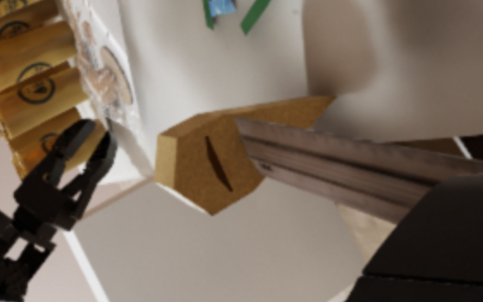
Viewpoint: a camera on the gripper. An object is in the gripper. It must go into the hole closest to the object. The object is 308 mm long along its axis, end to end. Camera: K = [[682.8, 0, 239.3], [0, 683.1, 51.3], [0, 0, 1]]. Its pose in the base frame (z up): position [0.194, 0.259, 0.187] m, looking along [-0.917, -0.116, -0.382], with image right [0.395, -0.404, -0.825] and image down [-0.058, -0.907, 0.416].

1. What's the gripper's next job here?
Swing the object's tail end 2 degrees up in the image, pivoting on its leading end. Move the object 12.5 mm down in the image. Then push it straight in.

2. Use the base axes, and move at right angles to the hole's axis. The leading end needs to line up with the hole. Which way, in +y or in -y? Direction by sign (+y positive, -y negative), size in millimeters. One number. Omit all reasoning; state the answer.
-9.6

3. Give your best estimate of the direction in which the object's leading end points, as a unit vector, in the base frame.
[-1.00, 0.01, -0.05]

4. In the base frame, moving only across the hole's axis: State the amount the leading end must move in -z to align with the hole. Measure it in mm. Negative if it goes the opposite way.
-8.0

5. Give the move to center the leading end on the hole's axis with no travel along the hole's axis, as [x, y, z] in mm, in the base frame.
[0.0, -9.6, 8.0]
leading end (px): [245, 146]
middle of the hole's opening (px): [216, 165]
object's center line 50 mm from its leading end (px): [288, 158]
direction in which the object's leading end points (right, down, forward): [-0.36, 0.03, 0.93]
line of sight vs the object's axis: 22 degrees
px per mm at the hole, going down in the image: 1.9
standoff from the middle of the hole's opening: 31.8 mm
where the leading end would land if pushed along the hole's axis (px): [221, 142]
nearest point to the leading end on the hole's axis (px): [240, 171]
